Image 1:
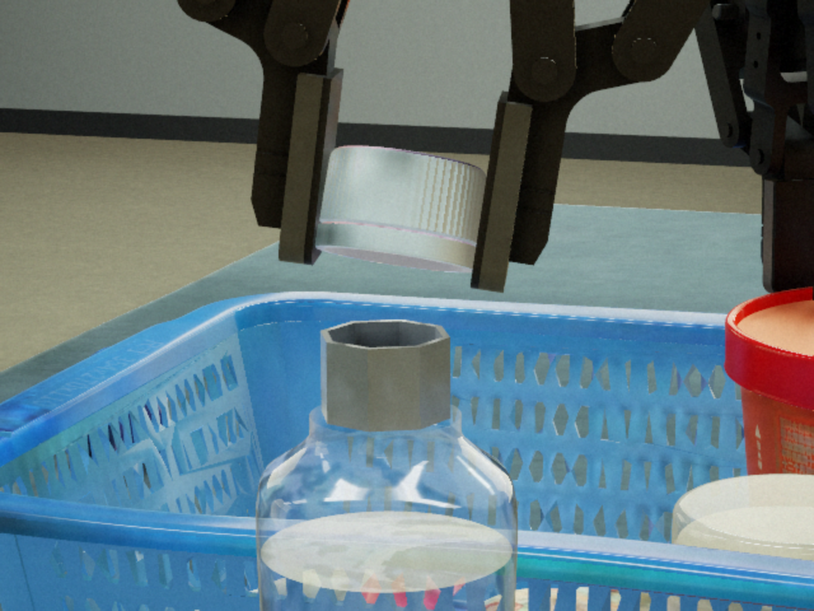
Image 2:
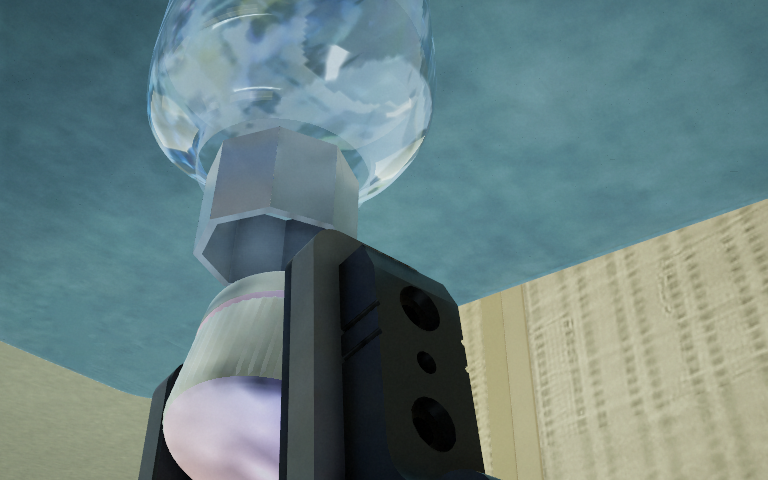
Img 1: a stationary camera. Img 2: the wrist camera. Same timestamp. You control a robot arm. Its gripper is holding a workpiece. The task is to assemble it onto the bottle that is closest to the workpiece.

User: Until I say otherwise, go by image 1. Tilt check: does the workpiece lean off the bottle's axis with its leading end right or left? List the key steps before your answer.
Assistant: Leading end at x=394, y=259
20 mm back along its center line: x=409, y=160
If it were straight, that would be at x=393, y=159
The difference has a component of 16.0 px right
At about 5.06 px/mm, that's 16.0 / 5.06 = 3.2 mm
Its tail end leans asin(3.2 / 20) = 9° that way, so its leading end points left
Final answer: Left
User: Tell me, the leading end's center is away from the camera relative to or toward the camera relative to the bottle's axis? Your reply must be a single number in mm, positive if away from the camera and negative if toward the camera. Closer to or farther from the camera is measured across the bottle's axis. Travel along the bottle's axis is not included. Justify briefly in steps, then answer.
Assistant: Image 1: leading end at x=394, y=259, bottle at x=384, y=333
Image 2: leading end at x=304, y=349, bottle at x=274, y=257
Let g be the gap along the axis, d the offset away from image 1's camera, and s the offset to the right in image 1
s ≈ 2.1 mm
In image 1 it looks 14.7 mm out along the axis: 0.97 g + 0.23 d = 14.7
In image 2 it looks 6.1 mm across the axis (right is positive): -0.91 d + 0.41 s = 6.1
Solving: g = 16.5 mm, d = -5.8 mm
Final answer: -5.8
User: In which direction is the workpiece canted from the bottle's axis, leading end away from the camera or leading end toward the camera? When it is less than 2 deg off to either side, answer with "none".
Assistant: Toward
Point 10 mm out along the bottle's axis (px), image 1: x=384, y=285
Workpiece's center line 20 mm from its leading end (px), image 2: x=271, y=455
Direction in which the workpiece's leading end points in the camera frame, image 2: [0.14, -0.61, 0.78]
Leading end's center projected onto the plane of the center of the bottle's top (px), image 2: x=311, y=262
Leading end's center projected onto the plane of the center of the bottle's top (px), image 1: x=395, y=340
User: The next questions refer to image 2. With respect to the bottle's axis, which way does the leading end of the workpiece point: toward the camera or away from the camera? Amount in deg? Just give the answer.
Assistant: Away, 15 deg
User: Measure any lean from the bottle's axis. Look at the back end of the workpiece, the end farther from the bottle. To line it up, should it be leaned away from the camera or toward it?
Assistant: Away
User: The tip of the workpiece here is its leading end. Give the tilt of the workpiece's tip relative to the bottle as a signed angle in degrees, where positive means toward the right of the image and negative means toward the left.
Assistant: +10°
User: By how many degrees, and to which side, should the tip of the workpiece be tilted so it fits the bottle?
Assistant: 10° to the left
